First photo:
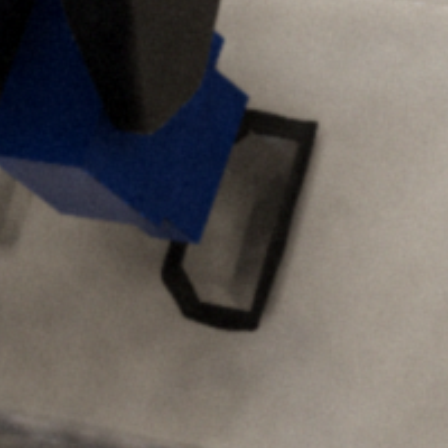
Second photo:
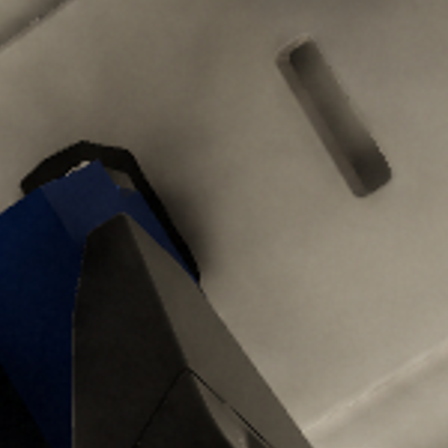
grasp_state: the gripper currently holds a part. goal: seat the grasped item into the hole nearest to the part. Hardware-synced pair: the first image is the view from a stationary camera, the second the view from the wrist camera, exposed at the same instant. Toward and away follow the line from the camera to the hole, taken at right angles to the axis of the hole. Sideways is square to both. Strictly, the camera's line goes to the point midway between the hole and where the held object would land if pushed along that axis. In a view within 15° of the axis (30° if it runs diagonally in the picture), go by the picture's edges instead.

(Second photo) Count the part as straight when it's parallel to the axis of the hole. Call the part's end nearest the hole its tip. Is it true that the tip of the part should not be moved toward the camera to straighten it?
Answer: No

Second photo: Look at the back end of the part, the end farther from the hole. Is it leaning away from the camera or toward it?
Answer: Toward it

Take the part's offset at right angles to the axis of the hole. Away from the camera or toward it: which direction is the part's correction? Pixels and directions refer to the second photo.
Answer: Away from the camera.

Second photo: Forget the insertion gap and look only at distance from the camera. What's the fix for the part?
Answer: Move it away from the camera.

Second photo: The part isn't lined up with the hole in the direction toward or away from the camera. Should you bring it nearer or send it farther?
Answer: Farther

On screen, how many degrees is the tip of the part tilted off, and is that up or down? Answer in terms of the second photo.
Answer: 4.8°, up

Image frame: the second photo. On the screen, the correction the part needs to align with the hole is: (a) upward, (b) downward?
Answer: (a) upward

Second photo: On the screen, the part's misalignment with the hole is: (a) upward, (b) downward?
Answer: (b) downward
